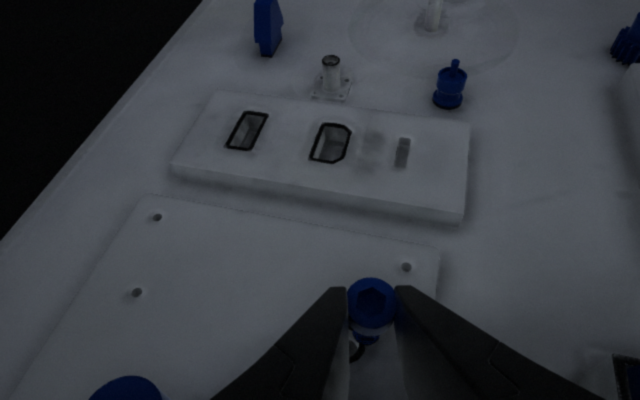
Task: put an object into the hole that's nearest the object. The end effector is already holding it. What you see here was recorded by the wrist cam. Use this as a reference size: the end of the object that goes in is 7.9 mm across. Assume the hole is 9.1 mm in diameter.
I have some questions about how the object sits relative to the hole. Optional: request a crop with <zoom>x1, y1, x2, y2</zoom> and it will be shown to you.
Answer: <zoom>280, 260, 420, 400</zoom>
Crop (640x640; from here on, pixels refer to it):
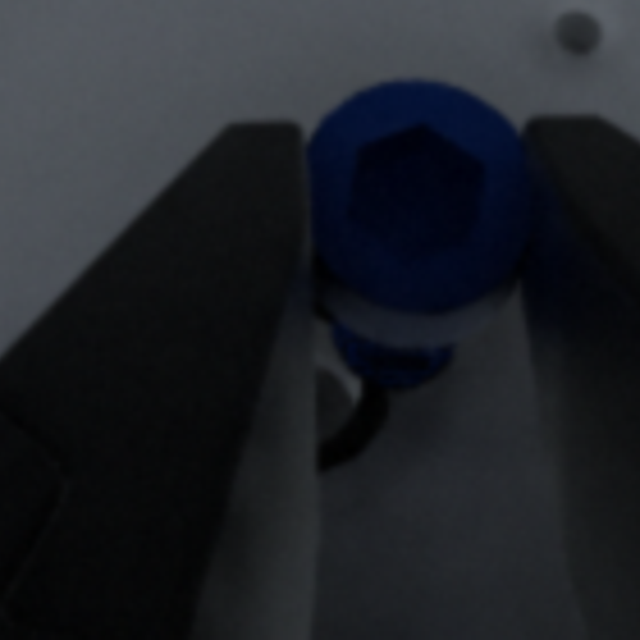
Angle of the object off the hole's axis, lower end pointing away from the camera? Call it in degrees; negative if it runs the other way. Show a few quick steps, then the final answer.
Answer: If it were straight, the object would be seen about 22° from end-on
It's seen about 14° from end-on
Its rear end leans 22 - 14 = 8° toward the camera, so its lower end points away from the camera
Answer: 8
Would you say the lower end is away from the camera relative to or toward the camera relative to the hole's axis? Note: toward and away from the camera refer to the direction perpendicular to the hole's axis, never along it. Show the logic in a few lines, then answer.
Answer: Lower end at (394, 327), hole at (288, 377)
Gap along the axis ≈ 2.5 mm
Pushed straight in, it lands at (392, 343)
Its miss has a component of 41.7 px away from the camera
Scale that way ≈ 15.32 px/mm
Offset = 41.7 / 15.32 = 2.7 mm
Answer: Away
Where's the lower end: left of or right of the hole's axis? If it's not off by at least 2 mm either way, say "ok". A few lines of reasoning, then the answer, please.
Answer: Lower end at (394, 327), hole at (288, 377)
Gap along the axis ≈ 2.5 mm
Pushed straight in, it lands at (392, 343)
Its miss has a component of 103.1 px right
Scale that way ≈ 15.77 px/mm
Offset = 103.1 / 15.77 = 6.5 mm
Answer: Right
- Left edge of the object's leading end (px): (330, 322)
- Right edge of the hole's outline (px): (361, 382)
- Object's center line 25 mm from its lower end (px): (415, 207)
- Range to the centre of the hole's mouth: 13.4 cm
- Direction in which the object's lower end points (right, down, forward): [0.05, 0.51, 0.86]
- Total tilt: 8°
